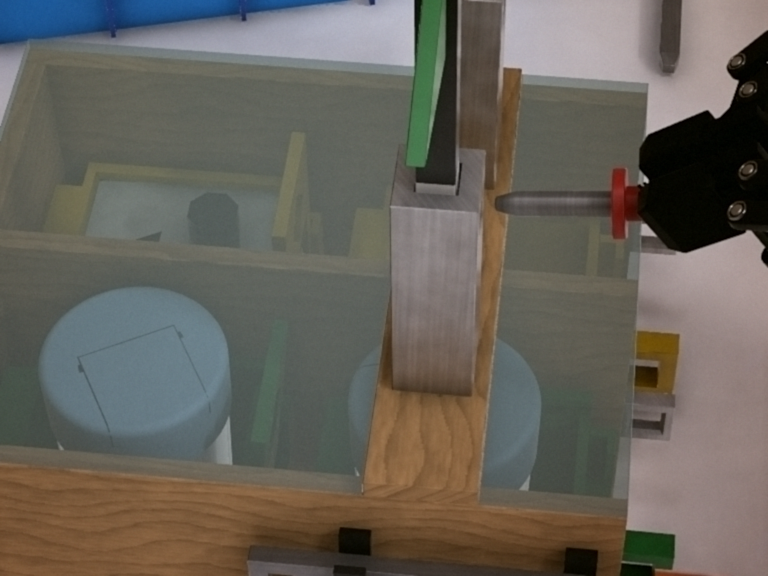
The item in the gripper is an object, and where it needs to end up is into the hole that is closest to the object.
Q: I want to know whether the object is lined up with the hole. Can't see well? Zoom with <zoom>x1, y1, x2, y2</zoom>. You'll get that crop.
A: <zoom>450, 90, 640, 280</zoom>
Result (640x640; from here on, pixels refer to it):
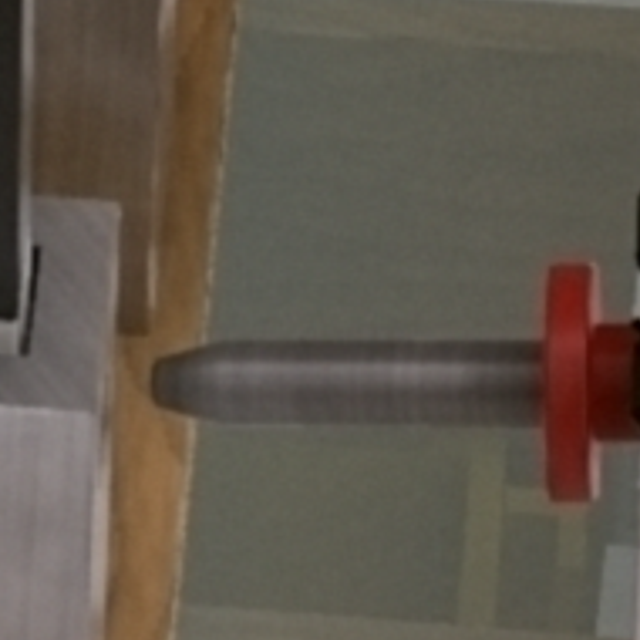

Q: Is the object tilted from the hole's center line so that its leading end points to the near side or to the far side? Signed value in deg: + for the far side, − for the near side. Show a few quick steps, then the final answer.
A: If it were straight, the object would be seen about 88° from end-on
It's seen about 83° from end-on
Its tail end leans 88 - 83 = 5° to the near side, so its leading end points to the far side
Answer: 5

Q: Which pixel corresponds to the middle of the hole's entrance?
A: [102, 425]

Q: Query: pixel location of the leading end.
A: [152, 383]

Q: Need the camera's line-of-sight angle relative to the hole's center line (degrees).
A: 88°

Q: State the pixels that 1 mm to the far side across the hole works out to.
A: 0.6

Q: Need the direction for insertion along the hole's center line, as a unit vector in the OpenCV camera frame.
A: [-0.99, -0.08, 0.08]

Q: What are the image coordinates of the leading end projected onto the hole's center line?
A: [150, 429]

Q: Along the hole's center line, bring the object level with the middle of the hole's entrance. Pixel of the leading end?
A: [104, 379]
